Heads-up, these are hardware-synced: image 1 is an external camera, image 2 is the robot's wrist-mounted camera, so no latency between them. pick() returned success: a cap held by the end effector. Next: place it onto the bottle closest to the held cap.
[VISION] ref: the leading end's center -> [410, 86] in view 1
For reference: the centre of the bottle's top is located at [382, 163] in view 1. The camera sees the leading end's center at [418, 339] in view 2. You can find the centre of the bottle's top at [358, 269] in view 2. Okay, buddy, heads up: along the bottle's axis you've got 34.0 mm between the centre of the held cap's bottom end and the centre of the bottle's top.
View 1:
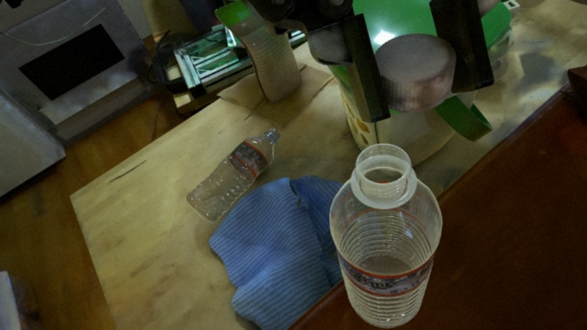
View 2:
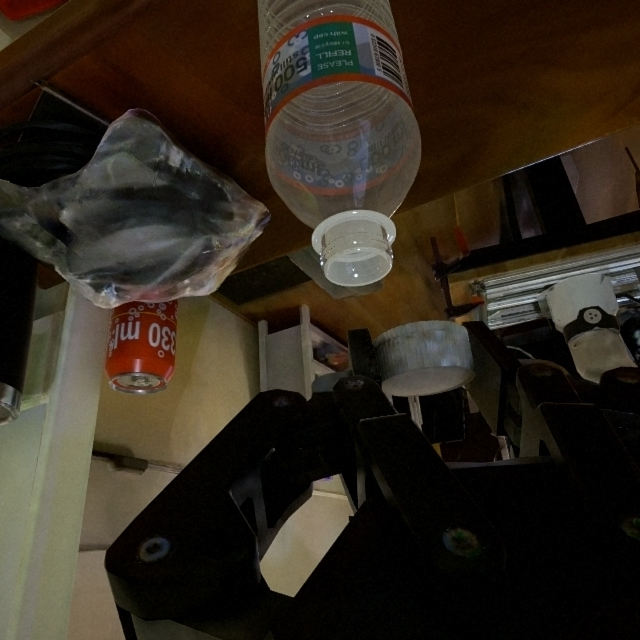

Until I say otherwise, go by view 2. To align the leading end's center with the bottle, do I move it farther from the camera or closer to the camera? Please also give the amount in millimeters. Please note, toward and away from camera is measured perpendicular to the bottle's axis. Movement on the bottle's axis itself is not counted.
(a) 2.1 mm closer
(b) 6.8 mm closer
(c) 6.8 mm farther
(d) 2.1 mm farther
c
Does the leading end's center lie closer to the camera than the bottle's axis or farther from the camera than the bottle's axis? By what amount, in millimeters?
6.8 mm closer
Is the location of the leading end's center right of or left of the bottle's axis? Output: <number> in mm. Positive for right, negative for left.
16.7
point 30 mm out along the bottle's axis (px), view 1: [382, 119]
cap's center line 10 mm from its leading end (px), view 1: [412, 66]
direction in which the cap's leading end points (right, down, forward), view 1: [0.21, 0.57, 0.79]
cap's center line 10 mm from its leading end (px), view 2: [424, 369]
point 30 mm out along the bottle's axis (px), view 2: [368, 344]
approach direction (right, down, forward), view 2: [-0.08, -0.89, 0.44]
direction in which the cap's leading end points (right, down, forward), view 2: [-0.08, -0.90, 0.43]
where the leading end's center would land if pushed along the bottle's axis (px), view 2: [402, 251]
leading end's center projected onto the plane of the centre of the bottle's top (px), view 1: [406, 140]
